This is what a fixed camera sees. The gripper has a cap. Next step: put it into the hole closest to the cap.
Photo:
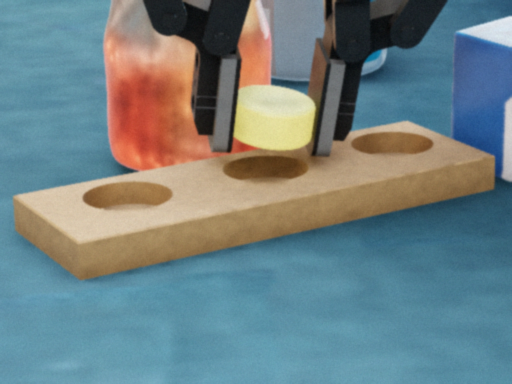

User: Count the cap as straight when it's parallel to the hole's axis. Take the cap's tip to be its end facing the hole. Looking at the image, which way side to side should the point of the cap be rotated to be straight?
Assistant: Right
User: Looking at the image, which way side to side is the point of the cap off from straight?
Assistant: Left
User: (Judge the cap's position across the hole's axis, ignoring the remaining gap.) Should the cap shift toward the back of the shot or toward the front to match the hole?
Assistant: Toward the front
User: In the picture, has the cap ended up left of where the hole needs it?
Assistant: No
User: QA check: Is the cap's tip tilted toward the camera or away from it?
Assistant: The tip is tilted 5.3° away from the camera.
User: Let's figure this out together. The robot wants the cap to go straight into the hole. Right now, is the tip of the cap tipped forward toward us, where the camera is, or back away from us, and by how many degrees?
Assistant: Back away from us, 5.3 degrees.
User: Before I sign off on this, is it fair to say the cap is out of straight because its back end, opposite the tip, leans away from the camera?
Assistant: No
